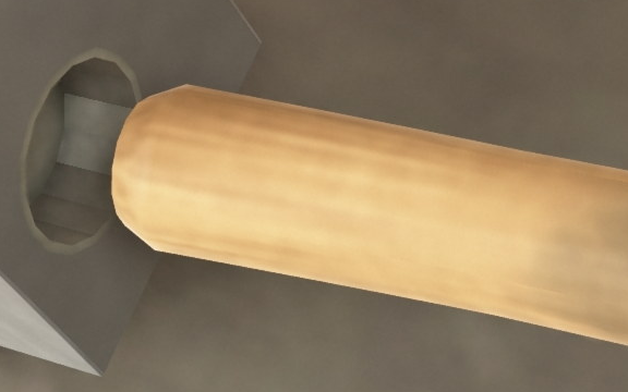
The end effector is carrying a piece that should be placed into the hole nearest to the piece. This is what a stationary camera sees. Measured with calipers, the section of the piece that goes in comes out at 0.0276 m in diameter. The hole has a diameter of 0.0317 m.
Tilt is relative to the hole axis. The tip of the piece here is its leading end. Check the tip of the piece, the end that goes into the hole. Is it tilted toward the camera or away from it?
Toward the camera
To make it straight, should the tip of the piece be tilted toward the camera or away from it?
The tip should be tilted 7° away from the camera.
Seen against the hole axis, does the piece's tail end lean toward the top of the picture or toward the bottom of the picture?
Up
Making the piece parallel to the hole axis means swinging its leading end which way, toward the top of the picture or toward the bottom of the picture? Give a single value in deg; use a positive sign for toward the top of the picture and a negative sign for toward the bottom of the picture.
4
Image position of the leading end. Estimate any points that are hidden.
[141, 162]
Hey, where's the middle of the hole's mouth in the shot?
[83, 151]
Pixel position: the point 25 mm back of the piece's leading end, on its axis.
[279, 184]
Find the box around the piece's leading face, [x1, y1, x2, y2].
[108, 94, 172, 231]
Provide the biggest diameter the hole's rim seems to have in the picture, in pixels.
190
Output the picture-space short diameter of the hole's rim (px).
107
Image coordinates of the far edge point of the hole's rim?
[134, 164]
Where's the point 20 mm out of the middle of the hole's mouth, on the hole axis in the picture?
[182, 176]
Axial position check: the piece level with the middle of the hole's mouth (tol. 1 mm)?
No
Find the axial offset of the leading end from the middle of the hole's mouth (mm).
12
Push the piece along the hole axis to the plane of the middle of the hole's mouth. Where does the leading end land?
[84, 148]
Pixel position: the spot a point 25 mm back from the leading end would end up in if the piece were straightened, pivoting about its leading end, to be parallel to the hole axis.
[269, 194]
